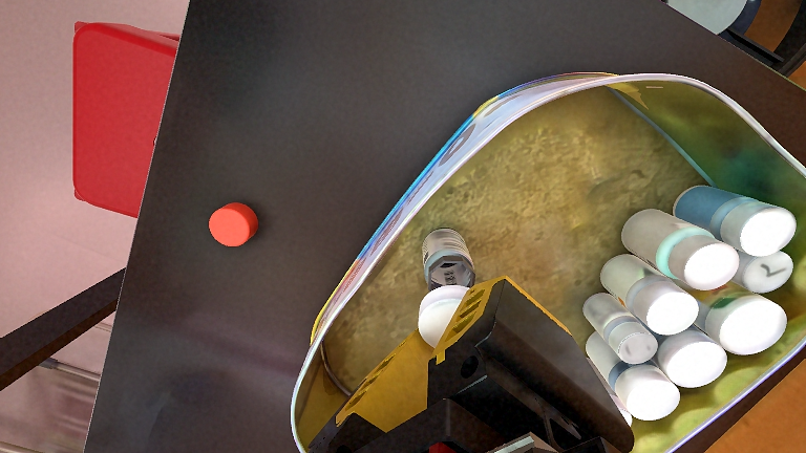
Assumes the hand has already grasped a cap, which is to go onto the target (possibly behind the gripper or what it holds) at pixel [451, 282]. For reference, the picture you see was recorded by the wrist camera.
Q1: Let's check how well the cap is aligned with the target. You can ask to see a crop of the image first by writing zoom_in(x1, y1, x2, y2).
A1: zoom_in(390, 240, 520, 370)
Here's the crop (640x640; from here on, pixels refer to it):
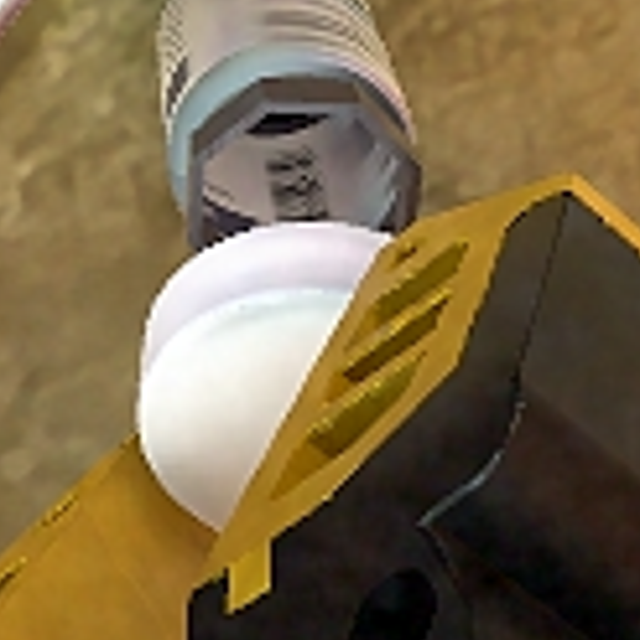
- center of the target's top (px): (304, 206)
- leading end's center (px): (315, 354)
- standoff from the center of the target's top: 2.99 cm
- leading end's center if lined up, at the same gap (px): (338, 353)
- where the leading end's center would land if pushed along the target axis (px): (284, 207)
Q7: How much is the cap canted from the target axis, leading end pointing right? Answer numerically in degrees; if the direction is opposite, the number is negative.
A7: 7
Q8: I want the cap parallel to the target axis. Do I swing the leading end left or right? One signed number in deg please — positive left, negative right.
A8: 7
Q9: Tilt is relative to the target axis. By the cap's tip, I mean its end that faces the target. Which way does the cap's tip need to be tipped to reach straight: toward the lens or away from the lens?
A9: Away from the lens, by 8°.
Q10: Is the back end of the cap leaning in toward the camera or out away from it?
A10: away
